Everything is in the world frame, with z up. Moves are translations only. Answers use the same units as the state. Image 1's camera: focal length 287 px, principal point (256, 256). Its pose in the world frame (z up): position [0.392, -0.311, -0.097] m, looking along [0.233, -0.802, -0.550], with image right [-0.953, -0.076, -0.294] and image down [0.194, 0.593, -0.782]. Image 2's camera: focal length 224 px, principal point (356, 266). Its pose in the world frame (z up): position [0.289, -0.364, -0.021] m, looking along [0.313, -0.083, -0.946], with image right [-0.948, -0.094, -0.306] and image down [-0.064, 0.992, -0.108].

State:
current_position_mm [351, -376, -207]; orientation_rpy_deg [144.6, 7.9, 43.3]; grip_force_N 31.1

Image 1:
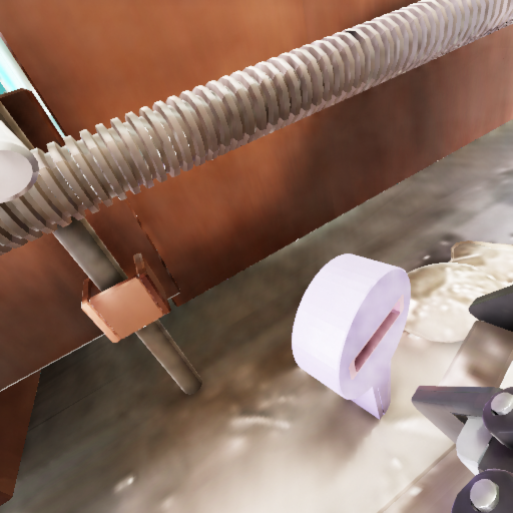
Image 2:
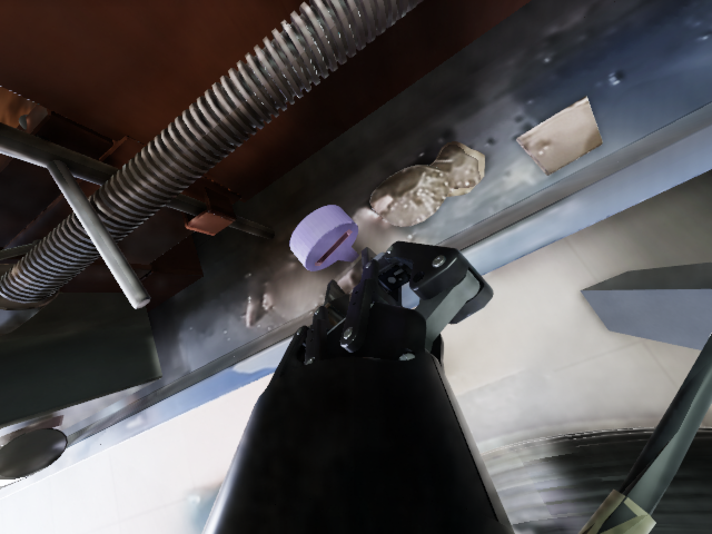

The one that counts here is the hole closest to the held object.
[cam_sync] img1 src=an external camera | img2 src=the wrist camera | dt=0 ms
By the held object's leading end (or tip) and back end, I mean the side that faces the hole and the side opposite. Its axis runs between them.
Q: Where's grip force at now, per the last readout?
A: 31.1 N
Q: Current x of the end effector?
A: 351
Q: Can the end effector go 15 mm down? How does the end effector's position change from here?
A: [0, 0, -15]
